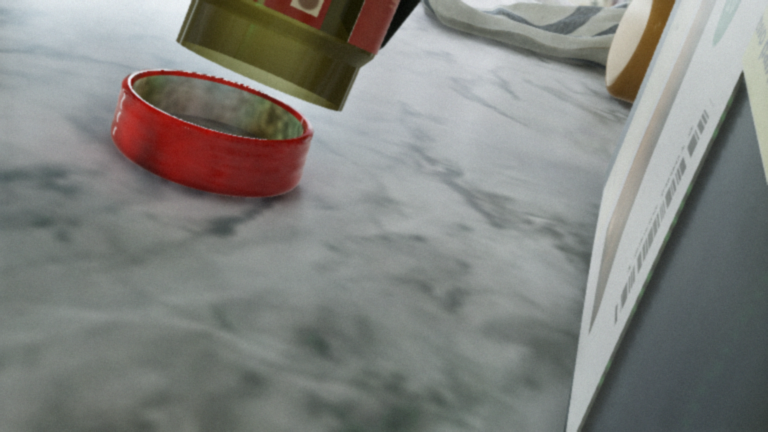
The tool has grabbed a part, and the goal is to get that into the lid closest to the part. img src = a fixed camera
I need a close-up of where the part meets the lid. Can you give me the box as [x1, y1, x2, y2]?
[100, 0, 460, 360]
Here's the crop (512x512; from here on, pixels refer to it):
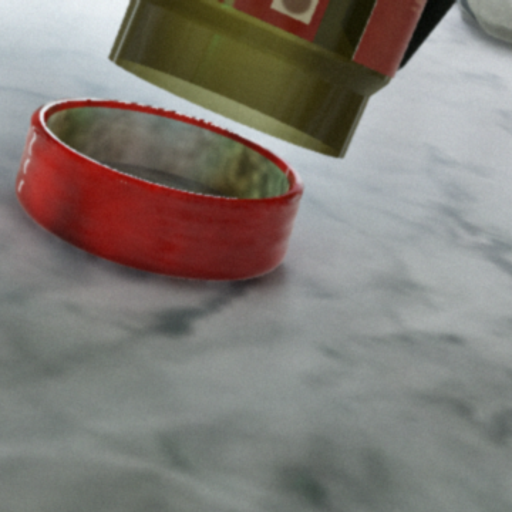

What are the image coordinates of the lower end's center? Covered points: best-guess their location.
(228, 108)

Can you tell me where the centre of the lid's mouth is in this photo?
(172, 146)

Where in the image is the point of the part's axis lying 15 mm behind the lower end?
(264, 20)

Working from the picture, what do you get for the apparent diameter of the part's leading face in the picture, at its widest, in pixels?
255 px

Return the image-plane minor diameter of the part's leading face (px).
17 px

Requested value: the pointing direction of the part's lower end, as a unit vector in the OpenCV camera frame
[-0.40, 0.90, 0.16]

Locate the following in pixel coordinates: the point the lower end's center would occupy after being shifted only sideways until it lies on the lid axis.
(184, 100)

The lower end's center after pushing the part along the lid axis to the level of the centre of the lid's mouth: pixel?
(216, 153)

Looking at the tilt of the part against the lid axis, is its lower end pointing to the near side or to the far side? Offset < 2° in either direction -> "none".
near side

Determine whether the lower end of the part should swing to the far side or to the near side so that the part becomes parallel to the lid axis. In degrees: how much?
far side, 10°

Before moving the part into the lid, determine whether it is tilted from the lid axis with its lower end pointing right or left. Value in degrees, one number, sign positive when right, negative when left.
-7

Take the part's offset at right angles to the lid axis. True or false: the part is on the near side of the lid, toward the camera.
False

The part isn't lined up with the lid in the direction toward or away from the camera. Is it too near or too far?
Too far

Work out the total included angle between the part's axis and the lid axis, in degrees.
12°
